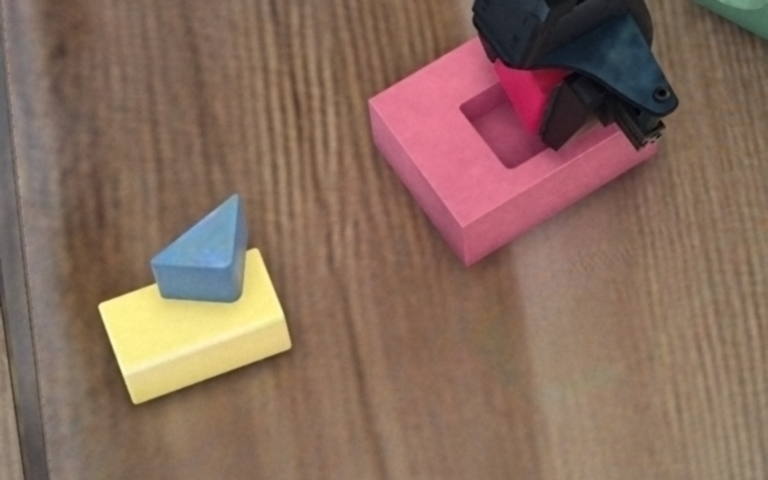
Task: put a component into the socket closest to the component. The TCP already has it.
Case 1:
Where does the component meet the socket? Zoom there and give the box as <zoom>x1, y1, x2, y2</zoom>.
<zoom>350, 0, 640, 290</zoom>
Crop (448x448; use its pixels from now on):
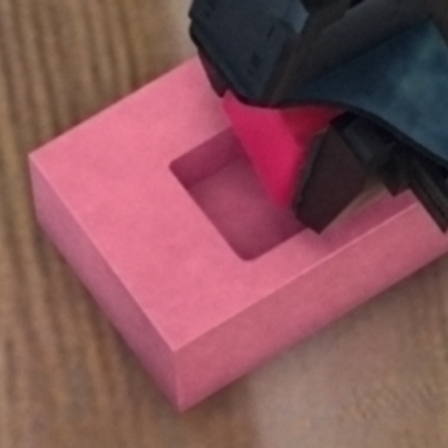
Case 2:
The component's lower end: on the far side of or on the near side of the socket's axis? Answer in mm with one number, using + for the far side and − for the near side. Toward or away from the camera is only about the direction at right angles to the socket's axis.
+8.4
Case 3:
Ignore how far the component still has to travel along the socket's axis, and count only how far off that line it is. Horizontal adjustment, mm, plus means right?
-9.7 mm
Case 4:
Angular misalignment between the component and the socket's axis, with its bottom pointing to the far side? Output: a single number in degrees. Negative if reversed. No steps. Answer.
+2
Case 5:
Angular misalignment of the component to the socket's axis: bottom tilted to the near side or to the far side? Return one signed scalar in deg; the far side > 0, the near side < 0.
+2
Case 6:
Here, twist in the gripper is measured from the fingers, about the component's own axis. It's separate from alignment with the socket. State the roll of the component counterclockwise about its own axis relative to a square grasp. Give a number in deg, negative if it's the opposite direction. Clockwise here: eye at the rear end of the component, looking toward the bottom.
-10
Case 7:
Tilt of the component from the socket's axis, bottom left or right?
Left
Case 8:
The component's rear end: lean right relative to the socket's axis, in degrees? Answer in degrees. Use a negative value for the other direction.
+12
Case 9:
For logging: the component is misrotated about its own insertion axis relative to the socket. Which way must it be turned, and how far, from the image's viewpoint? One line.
counterclockwise 7 degrees
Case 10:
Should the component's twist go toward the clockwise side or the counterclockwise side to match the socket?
counterclockwise
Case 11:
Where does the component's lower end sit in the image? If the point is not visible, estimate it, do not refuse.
(305, 136)
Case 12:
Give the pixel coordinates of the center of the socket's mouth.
(264, 179)
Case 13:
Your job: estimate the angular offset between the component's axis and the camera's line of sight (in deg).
29
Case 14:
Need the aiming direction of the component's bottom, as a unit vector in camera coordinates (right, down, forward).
[-0.14, 0.41, 0.90]
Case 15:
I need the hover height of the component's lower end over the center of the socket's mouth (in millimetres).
4.3
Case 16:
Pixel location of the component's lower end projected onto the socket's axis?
(264, 170)
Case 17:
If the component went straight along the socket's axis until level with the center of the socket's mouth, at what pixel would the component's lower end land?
(305, 145)
